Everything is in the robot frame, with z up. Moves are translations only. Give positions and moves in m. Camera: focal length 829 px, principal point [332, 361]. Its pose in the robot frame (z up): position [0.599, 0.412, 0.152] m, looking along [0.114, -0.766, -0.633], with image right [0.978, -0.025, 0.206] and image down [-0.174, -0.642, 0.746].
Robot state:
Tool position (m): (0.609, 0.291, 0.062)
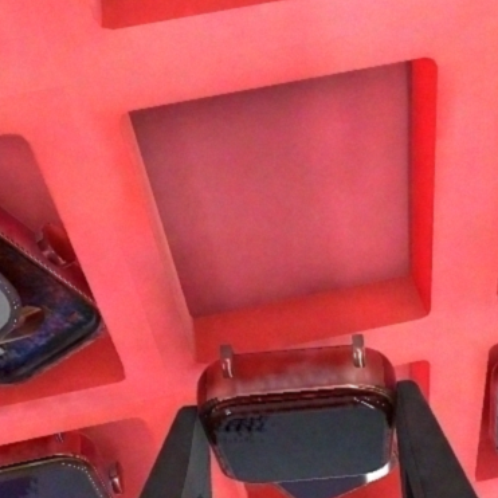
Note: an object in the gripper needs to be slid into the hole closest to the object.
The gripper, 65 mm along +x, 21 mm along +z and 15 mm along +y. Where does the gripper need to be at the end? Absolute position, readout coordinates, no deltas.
(0.674, 0.306, 0.083)
